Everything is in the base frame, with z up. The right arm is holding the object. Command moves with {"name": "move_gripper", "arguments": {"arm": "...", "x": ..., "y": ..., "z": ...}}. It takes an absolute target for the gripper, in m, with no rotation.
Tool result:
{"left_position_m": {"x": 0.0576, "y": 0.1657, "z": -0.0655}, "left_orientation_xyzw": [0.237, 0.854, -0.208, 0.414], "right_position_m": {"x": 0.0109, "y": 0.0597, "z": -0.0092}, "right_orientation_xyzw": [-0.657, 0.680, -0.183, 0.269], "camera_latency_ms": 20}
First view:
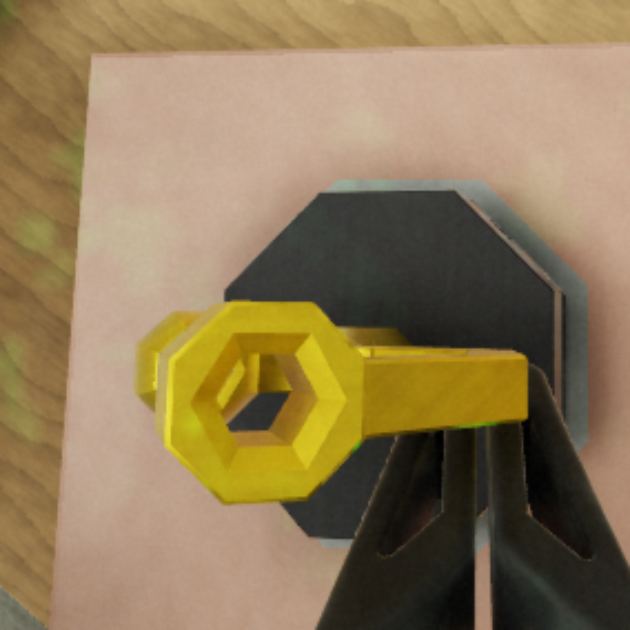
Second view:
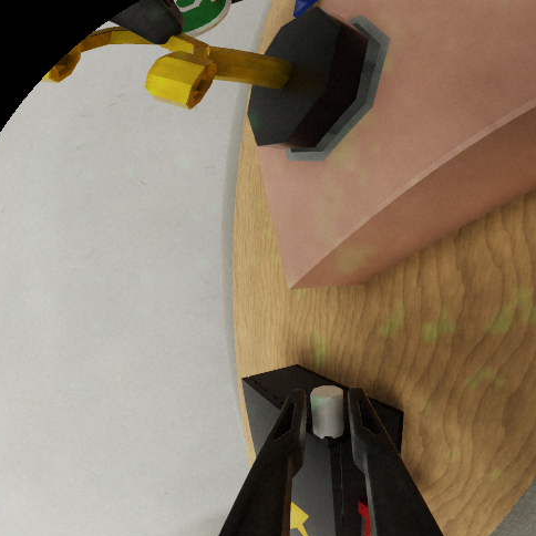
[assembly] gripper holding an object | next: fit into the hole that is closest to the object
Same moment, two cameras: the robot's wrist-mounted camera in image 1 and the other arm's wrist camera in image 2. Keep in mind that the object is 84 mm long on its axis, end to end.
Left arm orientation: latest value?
[0.237, 0.854, -0.208, 0.414]
